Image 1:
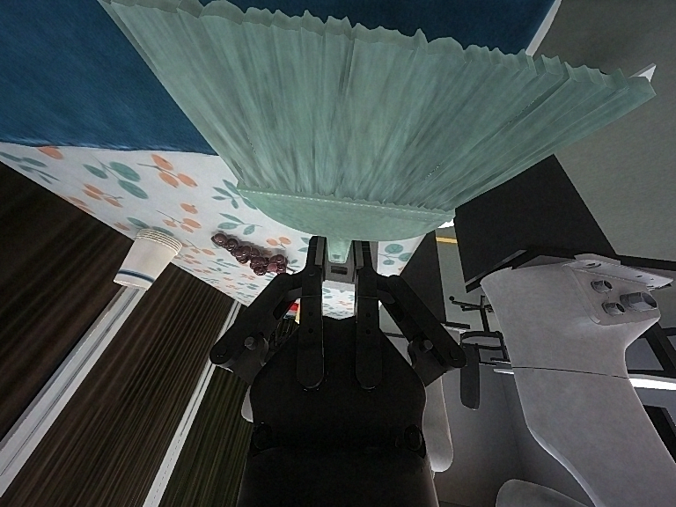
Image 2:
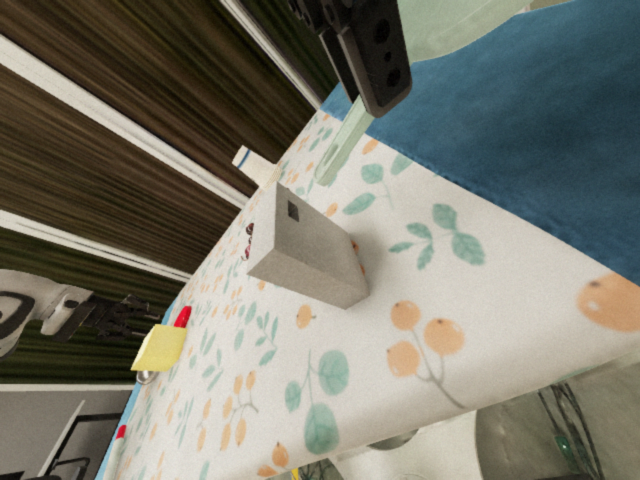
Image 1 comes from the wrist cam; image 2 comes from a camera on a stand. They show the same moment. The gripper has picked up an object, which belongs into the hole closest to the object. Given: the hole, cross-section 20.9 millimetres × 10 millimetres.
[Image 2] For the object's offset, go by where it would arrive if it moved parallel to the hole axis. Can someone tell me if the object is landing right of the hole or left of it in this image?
It's landing left of it.
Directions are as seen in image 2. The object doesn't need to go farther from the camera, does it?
No, it doesn't.
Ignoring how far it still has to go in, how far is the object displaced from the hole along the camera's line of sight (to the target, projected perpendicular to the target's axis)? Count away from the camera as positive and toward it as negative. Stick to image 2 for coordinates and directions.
+3.7 mm
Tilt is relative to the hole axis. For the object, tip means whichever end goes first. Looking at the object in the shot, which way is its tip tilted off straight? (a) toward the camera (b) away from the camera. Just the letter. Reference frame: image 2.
b
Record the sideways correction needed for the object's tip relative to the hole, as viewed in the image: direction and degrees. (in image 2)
Left, 10°
